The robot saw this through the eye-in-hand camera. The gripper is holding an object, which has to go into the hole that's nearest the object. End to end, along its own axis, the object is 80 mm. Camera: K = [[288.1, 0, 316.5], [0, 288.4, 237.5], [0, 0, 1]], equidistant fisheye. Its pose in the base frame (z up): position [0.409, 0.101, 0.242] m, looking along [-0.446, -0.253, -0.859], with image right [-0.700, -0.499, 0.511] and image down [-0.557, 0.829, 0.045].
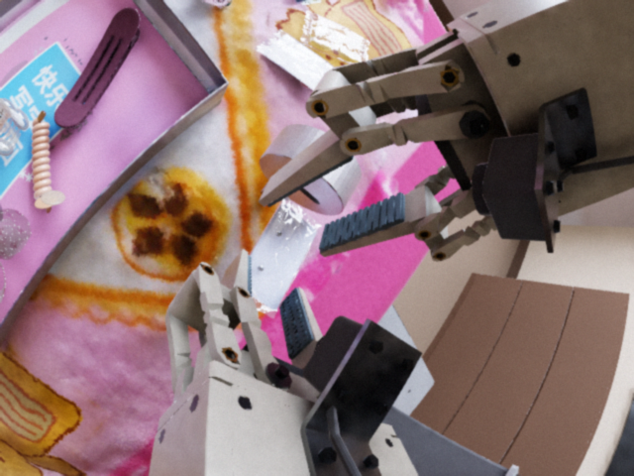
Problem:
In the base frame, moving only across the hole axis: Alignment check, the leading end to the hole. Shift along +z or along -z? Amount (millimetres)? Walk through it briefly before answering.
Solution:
Move right ≈ -11.9 mm, along [-0.94, 0.00, 0.35]
Move to the far side ≈ -19.1 mm, along [-0.35, 0.00, -0.94]
z: -11.9 × 0.35 + -19.1 × -0.94 = 13.8 mm
Answer: +z, 13.8 mm
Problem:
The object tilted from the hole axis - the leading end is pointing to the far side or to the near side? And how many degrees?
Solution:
far side, 10 degrees
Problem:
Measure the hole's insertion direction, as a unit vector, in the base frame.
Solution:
[0.00, -1.00, 0.00]
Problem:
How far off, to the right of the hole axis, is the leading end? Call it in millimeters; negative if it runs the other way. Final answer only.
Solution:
11.9
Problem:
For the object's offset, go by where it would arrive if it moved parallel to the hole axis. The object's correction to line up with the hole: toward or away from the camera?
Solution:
Toward
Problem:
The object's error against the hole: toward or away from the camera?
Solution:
Away
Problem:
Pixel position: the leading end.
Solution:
(304, 210)
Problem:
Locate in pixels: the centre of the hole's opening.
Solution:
(299, 187)
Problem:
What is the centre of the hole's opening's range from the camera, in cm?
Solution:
19.9 cm
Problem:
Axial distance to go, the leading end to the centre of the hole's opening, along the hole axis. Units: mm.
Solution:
5.9 mm
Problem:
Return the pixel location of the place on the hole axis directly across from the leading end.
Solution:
(295, 194)
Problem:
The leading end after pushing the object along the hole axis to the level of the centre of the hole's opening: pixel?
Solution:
(308, 204)
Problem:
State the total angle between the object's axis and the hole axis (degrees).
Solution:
10 degrees
